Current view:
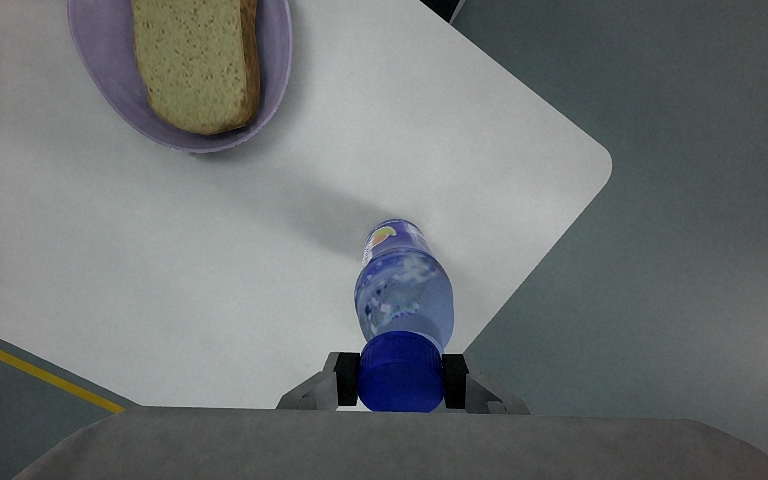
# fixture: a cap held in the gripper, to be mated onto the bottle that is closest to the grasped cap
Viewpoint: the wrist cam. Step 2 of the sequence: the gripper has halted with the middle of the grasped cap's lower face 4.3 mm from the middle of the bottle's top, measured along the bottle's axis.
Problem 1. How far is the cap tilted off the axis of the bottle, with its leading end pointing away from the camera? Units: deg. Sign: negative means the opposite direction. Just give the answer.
-10
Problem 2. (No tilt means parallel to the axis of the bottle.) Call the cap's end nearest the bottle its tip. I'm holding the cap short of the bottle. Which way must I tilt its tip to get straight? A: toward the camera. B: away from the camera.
B
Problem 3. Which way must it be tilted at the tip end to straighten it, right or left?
left
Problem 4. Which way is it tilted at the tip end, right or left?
right
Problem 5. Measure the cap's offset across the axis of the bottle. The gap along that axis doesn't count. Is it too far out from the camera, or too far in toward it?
Too far in toward the camera, 3 mm.
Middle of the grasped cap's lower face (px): (400,361)
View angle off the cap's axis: 48°
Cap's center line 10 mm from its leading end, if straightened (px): (401,375)
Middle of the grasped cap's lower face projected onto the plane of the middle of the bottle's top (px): (400,355)
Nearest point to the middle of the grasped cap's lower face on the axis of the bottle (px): (413,365)
